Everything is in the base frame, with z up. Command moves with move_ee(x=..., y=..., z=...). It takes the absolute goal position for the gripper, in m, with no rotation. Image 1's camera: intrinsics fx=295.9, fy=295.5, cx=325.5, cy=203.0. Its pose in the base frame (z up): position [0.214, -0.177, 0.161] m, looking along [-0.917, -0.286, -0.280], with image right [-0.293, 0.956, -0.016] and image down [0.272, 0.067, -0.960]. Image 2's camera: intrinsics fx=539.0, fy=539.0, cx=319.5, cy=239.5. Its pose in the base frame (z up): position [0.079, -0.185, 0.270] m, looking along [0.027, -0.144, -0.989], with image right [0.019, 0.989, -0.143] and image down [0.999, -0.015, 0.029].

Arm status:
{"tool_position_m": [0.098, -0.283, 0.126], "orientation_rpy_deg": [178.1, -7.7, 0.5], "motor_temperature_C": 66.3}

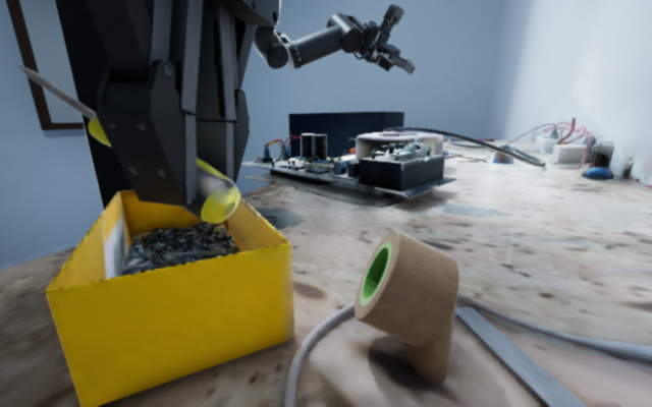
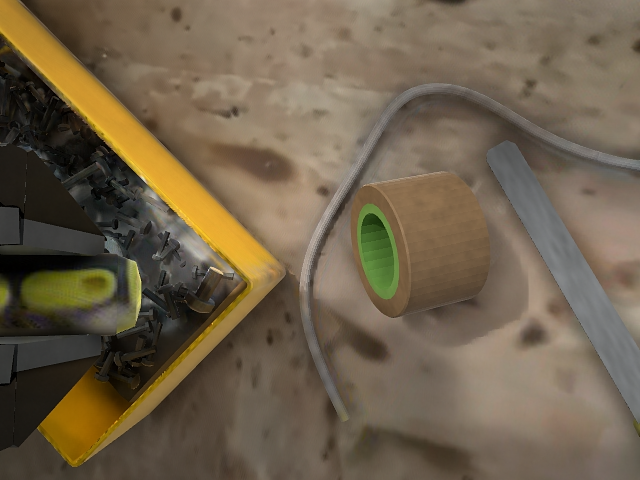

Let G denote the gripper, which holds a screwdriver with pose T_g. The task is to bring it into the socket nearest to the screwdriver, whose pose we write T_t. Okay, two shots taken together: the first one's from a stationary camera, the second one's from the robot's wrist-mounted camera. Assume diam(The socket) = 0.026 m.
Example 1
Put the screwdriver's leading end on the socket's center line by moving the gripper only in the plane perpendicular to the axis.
move_ee(x=0.100, y=-0.281, z=0.129)
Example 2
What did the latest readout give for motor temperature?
66.3 C
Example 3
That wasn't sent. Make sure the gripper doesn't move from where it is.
move_ee(x=0.098, y=-0.283, z=0.126)
